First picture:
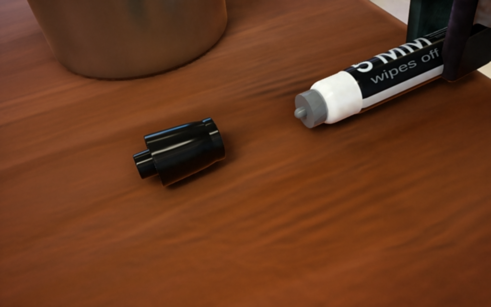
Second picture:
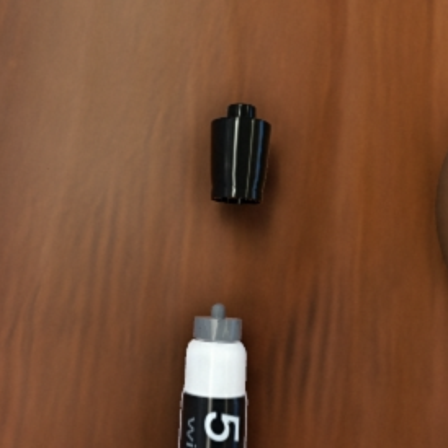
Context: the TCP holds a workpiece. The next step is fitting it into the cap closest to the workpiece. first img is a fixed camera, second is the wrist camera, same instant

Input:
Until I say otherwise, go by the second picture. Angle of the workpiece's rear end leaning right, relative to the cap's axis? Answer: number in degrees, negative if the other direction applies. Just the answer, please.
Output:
+1

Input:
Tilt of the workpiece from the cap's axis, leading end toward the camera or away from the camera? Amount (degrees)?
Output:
2° away

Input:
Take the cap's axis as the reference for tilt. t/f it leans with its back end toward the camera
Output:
true
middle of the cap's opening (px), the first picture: [217, 137]
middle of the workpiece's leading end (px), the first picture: [294, 115]
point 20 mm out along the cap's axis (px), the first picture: [268, 118]
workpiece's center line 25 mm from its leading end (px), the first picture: [352, 90]
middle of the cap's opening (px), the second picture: [236, 201]
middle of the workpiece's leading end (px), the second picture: [218, 303]
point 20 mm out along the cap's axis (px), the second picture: [232, 271]
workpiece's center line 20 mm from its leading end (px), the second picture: [215, 379]
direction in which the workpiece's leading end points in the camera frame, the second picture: [0.05, -0.97, 0.24]
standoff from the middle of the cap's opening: 29 mm
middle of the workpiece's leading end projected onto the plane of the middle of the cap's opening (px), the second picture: [225, 200]
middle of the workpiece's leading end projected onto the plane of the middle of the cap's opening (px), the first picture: [220, 143]
